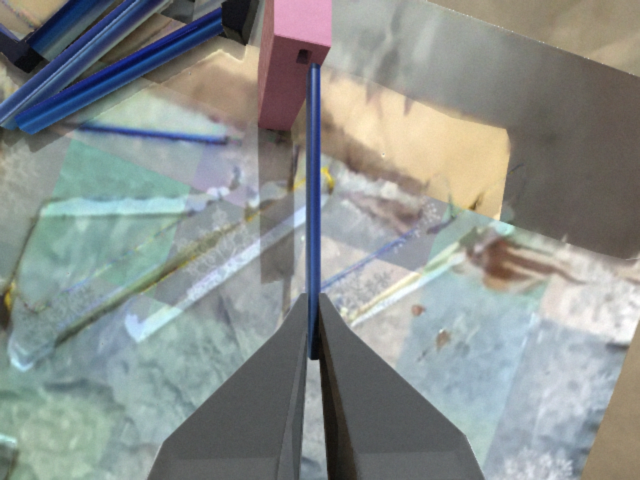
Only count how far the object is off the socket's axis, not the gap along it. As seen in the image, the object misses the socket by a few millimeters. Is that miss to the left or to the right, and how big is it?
To the right, 4.2 mm
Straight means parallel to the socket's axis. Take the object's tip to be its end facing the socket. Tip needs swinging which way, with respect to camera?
Toward the camera.
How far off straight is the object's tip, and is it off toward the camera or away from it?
6°, away from the camera
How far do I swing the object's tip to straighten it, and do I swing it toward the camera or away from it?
6°, toward the camera
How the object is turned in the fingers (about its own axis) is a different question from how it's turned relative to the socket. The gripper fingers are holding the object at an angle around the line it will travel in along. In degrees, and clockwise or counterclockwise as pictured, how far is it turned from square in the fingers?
18 degrees, clockwise
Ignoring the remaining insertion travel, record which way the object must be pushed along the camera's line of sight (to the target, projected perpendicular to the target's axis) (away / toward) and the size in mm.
Toward, 1.7 mm
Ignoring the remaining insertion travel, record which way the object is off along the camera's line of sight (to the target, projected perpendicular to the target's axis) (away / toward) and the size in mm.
Away, 1.7 mm
